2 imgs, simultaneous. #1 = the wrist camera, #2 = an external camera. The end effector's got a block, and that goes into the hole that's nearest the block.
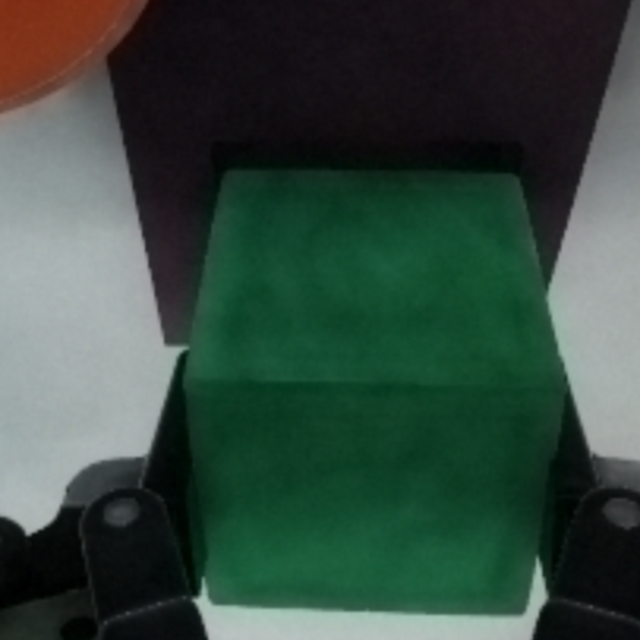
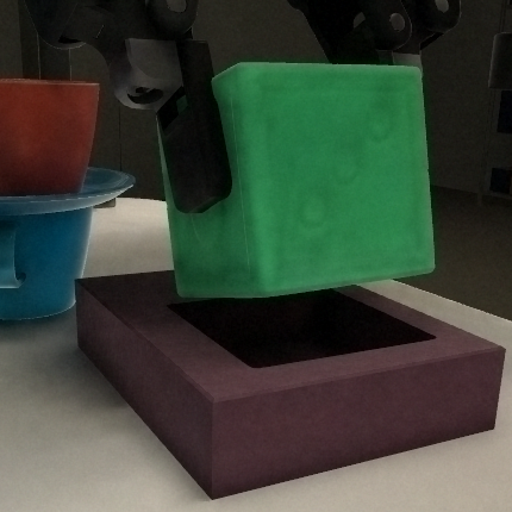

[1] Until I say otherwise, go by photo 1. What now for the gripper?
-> Tilt the block's back end 15° away from the camera, pivoting on its leading end. Then slide it straight in.
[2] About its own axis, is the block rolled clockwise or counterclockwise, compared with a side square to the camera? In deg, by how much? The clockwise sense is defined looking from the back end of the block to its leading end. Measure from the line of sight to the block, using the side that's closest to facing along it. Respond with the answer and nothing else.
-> Clockwise, 1°
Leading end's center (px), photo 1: [367, 282]
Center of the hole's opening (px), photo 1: [362, 239]
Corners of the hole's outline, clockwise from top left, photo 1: [209, 139], [526, 142], [487, 321], [229, 318]
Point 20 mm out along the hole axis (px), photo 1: [364, 323]
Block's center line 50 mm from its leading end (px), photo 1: [366, 490]
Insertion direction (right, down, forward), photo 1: [0.02, -0.74, 0.67]
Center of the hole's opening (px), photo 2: [296, 320]
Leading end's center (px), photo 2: [300, 286]
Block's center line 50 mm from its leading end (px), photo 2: [280, 102]
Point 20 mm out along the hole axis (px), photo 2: [299, 251]
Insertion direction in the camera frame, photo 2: [-0.04, 0.94, 0.33]
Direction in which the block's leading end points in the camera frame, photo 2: [0.11, 0.99, 0.13]
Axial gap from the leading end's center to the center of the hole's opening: 10 mm
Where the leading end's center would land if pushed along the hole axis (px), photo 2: [299, 320]
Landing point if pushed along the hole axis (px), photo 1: [366, 241]
